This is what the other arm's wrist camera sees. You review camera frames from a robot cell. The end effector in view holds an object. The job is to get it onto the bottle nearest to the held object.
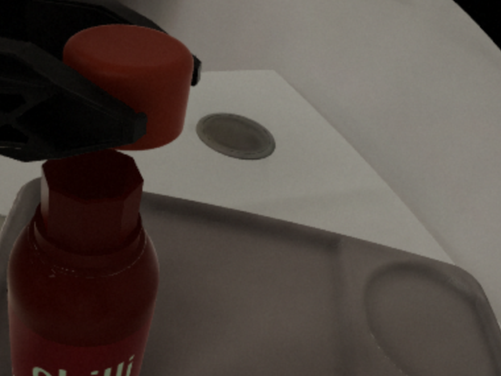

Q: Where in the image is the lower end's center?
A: (122, 118)
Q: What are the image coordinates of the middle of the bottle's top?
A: (93, 172)
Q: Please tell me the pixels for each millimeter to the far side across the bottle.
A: 2.5
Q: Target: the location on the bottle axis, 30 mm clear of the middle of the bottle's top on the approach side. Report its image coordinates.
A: (102, 63)
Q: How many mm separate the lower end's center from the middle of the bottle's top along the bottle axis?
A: 9 mm
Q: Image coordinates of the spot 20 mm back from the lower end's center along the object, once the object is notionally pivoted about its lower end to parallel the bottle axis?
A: (130, 47)
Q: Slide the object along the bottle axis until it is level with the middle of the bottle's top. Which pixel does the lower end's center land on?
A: (119, 146)
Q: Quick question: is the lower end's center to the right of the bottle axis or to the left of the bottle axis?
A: right
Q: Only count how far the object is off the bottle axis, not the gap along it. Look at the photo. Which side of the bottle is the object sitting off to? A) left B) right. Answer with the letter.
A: B
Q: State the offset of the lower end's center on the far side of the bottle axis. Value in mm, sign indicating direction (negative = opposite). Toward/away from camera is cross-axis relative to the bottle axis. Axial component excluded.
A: +12
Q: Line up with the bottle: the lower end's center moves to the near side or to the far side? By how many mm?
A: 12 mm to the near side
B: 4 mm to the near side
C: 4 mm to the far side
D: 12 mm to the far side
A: A
